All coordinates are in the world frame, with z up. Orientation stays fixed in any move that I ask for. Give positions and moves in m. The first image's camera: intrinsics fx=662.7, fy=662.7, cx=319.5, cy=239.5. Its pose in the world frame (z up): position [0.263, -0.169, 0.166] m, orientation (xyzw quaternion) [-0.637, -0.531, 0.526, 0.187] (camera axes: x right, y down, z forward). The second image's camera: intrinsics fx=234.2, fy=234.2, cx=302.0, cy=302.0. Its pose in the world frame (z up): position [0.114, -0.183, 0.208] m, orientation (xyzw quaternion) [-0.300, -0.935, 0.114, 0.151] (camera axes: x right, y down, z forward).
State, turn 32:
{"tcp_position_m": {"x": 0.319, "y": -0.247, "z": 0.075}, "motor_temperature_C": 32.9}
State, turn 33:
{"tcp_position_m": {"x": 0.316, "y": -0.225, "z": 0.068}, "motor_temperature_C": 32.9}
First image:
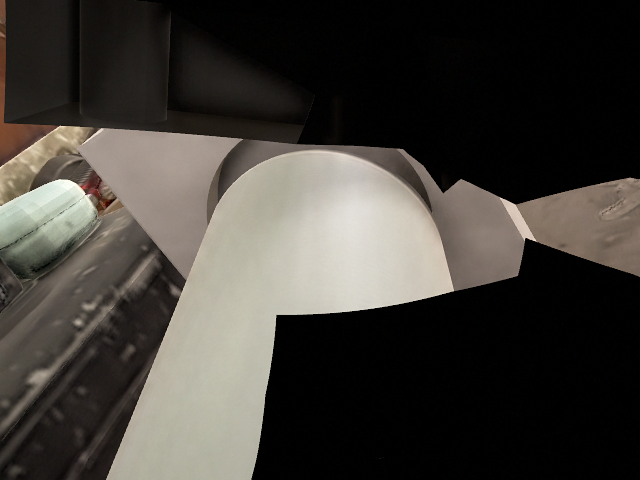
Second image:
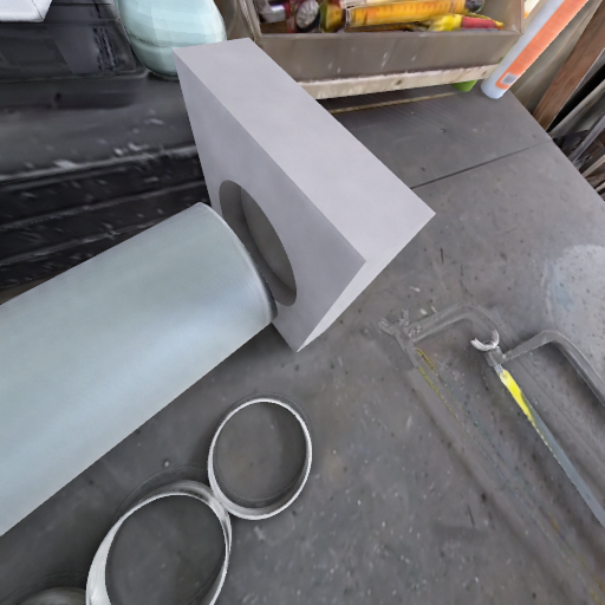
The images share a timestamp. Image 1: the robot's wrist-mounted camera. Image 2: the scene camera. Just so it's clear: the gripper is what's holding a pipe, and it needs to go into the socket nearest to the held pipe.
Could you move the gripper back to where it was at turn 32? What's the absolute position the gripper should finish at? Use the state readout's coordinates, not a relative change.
{"x": 0.319, "y": -0.247, "z": 0.075}
